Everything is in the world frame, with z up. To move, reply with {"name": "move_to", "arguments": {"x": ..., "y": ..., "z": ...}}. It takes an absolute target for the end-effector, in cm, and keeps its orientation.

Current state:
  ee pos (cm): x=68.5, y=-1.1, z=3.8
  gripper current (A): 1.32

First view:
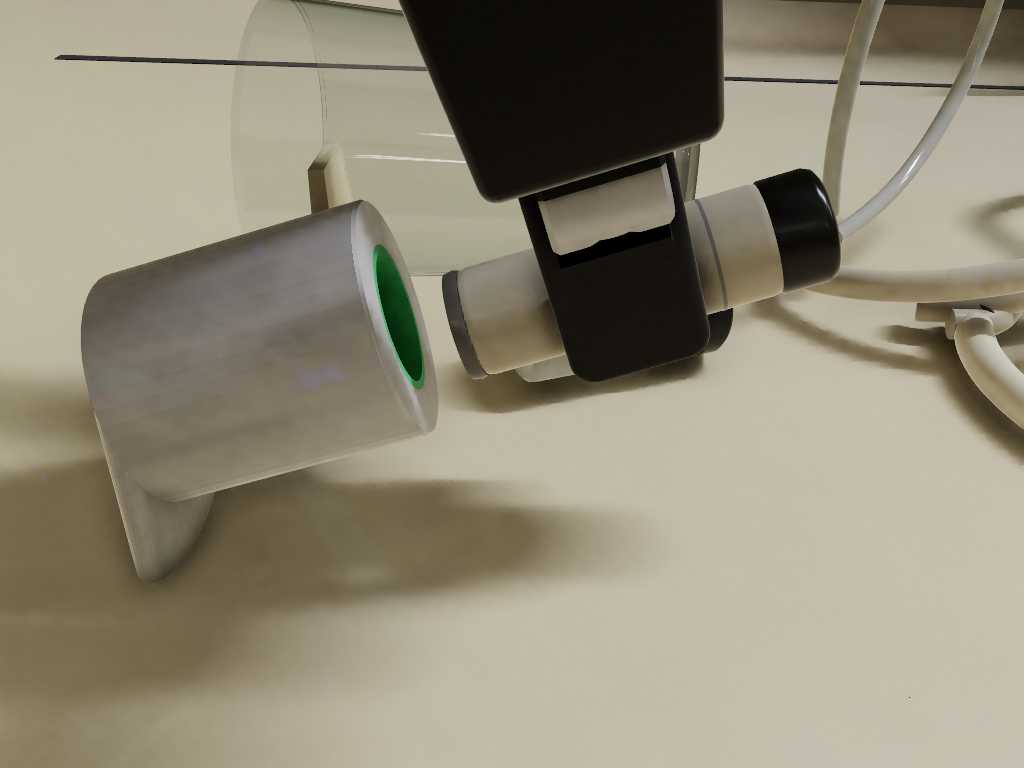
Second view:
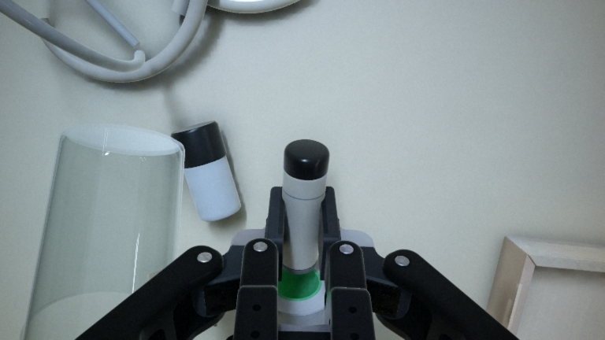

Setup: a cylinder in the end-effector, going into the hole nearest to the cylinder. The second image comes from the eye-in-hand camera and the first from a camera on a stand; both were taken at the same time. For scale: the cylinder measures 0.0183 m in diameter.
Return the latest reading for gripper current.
1.32 A

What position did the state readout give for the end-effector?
x=68.5, y=-1.1, z=3.8

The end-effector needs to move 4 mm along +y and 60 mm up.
{"name": "move_to", "arguments": {"x": 68.5, "y": -0.7, "z": 9.8}}
